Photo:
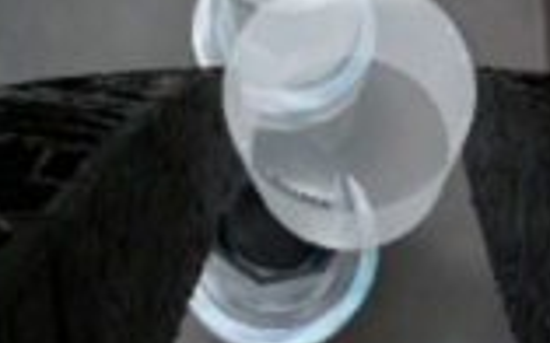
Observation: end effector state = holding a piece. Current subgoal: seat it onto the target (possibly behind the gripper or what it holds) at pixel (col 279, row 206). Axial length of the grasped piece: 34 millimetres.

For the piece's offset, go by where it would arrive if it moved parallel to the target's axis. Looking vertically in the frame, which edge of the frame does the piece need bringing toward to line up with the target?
The bottom edge
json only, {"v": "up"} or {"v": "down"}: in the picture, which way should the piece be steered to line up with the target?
{"v": "down"}
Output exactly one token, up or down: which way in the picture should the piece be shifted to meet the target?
down
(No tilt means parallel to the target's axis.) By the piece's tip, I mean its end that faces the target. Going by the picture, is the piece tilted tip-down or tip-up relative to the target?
tip-up
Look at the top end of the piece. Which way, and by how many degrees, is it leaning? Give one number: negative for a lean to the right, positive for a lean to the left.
+5°
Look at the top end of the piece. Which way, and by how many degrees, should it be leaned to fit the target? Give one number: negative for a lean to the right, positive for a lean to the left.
-5°
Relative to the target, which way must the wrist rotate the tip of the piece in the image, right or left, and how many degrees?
Left, 5 degrees
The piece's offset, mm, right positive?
10.9 mm
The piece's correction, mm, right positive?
-10.9 mm
